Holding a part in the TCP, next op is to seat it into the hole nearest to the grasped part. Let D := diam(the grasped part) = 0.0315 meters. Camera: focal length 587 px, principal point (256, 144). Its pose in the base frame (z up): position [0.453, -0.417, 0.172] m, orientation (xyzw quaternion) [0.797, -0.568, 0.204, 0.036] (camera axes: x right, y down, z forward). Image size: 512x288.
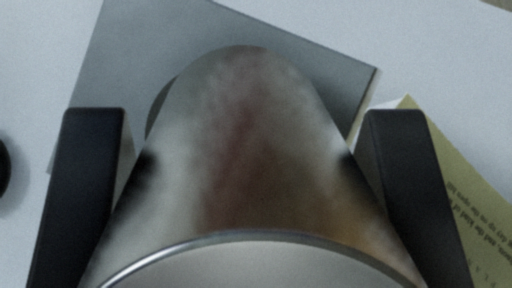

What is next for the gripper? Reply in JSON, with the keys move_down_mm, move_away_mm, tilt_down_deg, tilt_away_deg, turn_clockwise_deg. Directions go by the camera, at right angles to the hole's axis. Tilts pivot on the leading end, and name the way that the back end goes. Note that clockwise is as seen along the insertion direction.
{"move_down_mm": 1.7, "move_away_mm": 10.0, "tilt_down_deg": -16, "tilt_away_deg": 11, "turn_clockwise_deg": 0}

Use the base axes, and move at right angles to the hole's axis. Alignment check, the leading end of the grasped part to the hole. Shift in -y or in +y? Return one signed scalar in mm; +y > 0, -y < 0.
+5.5

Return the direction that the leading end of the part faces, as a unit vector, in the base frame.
[0.55, -0.13, -0.82]

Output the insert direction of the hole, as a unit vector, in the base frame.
[0.43, -0.46, -0.78]
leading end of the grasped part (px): (242, 125)
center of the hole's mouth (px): (216, 141)
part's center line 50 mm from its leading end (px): (247, 246)
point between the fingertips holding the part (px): (243, 153)
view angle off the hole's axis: 18°
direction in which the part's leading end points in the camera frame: [-0.03, -0.31, 0.95]
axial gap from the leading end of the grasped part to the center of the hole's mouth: 11.4 mm
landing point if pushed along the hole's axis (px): (256, 121)
